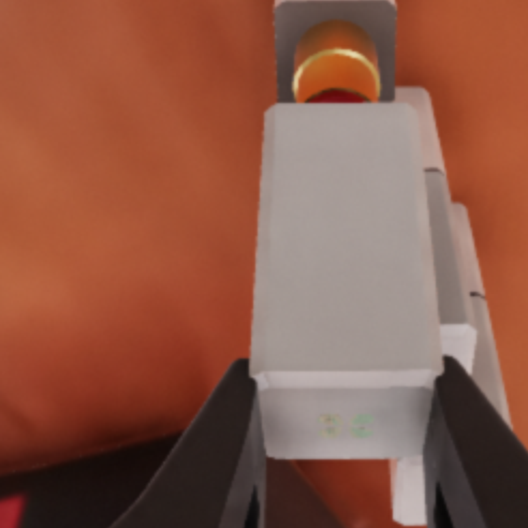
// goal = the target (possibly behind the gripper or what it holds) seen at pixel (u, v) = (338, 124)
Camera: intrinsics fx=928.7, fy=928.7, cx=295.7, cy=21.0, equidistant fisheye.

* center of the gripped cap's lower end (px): x=340, y=155
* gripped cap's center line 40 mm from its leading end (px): x=345, y=397
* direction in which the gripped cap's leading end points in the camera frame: [0.02, -0.62, 0.79]
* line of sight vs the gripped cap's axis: 46.5°
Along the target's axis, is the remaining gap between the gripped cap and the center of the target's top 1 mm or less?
no
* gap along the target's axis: 9 mm
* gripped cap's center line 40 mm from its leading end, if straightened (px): x=345, y=347
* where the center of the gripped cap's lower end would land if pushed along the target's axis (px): x=339, y=124
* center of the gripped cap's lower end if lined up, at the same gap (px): x=338, y=155
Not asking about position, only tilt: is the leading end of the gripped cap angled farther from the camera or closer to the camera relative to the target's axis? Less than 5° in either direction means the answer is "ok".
closer
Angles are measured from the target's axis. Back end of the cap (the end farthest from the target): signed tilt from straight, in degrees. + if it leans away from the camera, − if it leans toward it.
13.9°
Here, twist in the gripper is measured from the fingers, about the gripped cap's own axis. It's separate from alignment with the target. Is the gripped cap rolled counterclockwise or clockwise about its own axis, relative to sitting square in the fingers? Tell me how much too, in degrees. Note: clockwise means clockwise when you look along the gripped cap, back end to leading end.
clockwise, 0.6°
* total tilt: 13.9°
